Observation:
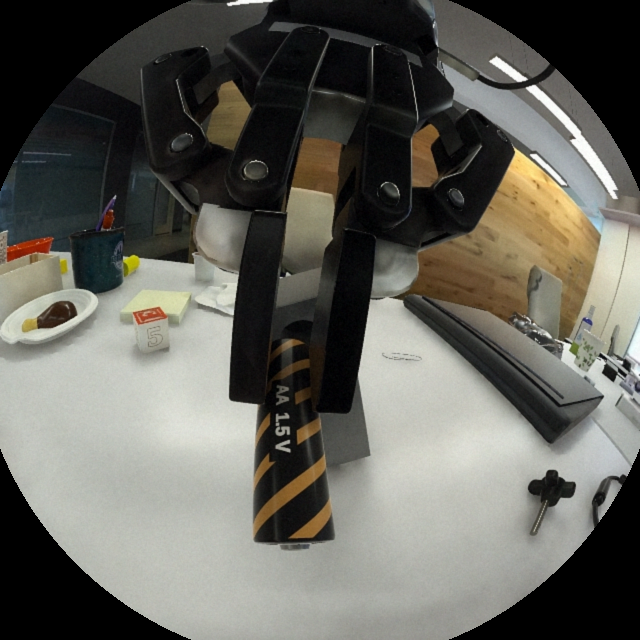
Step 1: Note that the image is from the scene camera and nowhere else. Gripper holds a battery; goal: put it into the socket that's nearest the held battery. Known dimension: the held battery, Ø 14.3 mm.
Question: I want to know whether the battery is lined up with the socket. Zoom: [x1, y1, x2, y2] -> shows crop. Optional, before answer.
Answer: [130, 280, 430, 580]
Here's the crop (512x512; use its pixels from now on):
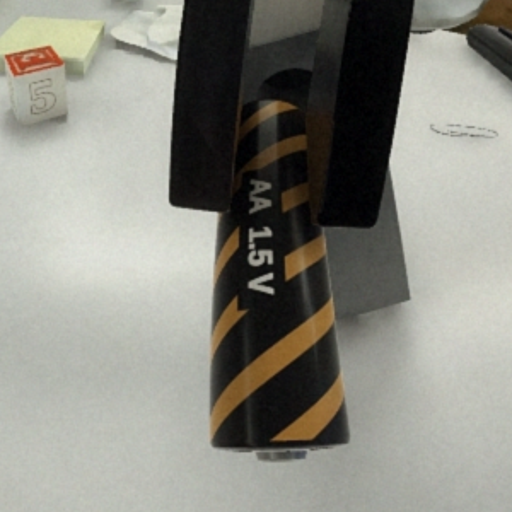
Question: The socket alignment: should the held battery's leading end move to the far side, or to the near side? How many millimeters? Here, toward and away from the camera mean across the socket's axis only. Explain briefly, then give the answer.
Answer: Leading end at (269,129), socket at (294,104)
Gap along the axis ≈ 13.5 mm
Pushed straight in, it lands at (267,91)
Its miss has a component of 15.9 px to the near side
Scale that way ≈ 4.39 px/mm
Offset = 15.9 / 4.39 = 3.6 mm
=> Far side, 3.6 mm
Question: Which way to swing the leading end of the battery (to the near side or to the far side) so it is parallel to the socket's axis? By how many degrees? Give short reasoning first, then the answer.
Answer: If it were straight, the battery would be seen about 33° from end-on
It's seen about 44° from end-on
Its rear end leans 44 - 33 = 11° to the far side, so its leading end points to the near side
=> Far side, 11 deg
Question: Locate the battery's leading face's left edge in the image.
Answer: (227,132)
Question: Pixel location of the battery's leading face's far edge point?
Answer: (273,157)
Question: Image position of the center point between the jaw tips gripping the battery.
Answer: (269,195)
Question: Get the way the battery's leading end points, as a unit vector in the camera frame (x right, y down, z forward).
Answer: [-0.10, -0.58, 0.81]
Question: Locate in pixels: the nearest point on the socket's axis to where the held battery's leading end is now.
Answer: (300,143)
